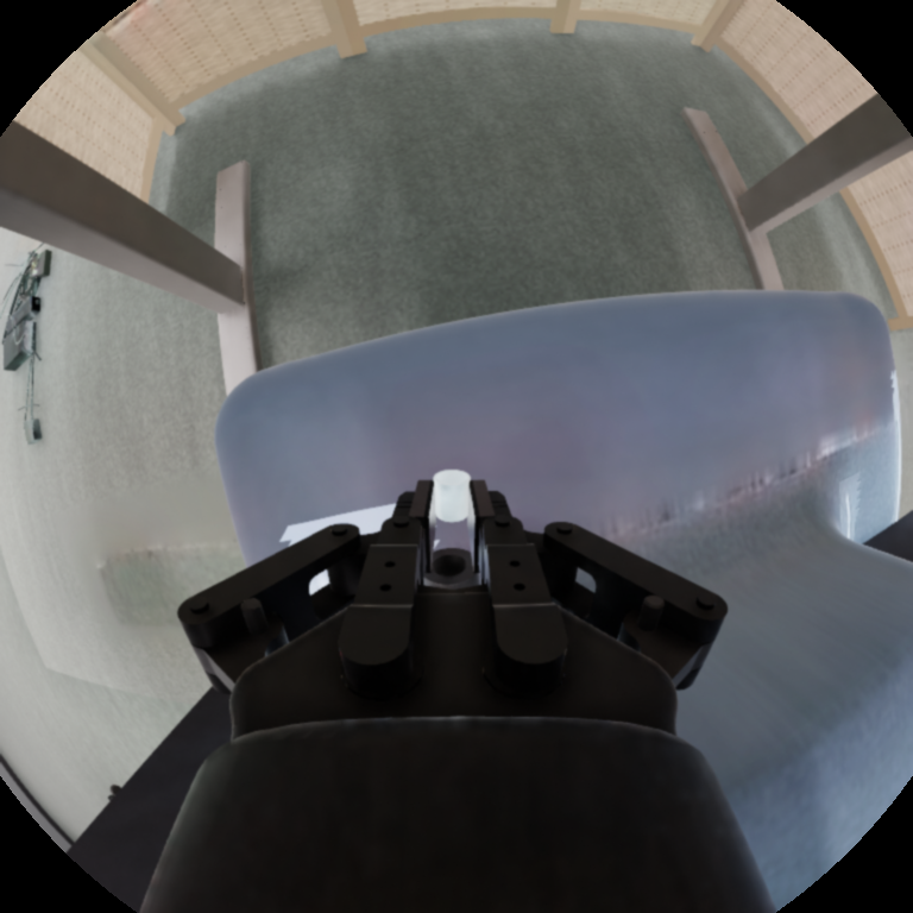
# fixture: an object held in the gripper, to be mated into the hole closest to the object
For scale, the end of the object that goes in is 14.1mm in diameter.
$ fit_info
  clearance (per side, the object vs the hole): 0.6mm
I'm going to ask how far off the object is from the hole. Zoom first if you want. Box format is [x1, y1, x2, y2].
[390, 470, 530, 610]
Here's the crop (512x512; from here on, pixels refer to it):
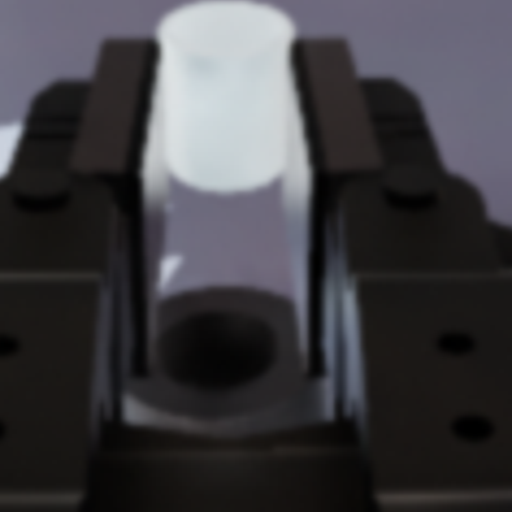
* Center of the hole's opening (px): x=217, y=348
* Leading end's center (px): x=227, y=164
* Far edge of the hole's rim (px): x=214, y=311
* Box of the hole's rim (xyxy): [154, 310, 280, 389]
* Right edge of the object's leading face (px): x=287, y=162
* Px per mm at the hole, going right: 8.2
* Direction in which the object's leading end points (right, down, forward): [0.00, 0.93, 0.37]

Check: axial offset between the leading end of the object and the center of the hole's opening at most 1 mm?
No
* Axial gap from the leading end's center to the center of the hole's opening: 24.2 mm
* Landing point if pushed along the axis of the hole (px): x=240, y=329

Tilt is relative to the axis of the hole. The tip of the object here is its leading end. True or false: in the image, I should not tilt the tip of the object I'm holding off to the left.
True

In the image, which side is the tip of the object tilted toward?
Left

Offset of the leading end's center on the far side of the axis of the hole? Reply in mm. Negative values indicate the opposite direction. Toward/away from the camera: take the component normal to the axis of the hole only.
3.4

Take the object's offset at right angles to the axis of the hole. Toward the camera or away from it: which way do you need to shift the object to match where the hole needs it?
Toward

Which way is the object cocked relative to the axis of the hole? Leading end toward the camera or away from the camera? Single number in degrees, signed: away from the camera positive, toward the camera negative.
-1
